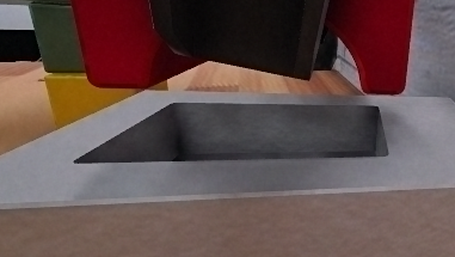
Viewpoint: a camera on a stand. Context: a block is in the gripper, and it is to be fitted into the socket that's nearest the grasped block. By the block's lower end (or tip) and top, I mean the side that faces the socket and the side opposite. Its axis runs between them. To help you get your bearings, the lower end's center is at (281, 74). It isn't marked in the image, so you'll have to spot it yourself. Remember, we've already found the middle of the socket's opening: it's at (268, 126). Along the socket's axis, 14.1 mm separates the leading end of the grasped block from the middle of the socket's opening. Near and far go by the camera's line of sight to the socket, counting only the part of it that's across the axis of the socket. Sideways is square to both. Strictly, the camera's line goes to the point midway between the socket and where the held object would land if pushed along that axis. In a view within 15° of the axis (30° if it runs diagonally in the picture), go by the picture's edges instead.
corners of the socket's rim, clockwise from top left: (68, 163), (172, 102), (378, 105), (390, 156)
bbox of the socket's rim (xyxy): [68, 102, 390, 163]
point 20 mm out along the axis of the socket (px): (266, 51)
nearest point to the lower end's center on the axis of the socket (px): (267, 74)
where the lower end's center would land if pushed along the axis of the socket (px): (282, 125)
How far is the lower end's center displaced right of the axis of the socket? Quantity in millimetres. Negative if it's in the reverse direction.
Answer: 3.2
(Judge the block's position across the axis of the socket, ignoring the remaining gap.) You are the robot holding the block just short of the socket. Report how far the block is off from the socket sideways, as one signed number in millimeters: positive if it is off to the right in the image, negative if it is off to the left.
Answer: +3.2 mm
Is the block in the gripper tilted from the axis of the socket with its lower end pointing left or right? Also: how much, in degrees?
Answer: 0°
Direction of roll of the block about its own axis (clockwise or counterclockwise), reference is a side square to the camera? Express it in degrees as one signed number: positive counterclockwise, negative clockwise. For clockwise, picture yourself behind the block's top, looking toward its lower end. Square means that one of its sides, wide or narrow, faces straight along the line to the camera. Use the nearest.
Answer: -12
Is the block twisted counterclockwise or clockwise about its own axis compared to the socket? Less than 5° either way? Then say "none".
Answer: none
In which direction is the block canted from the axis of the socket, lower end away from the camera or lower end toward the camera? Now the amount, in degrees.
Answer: 0°
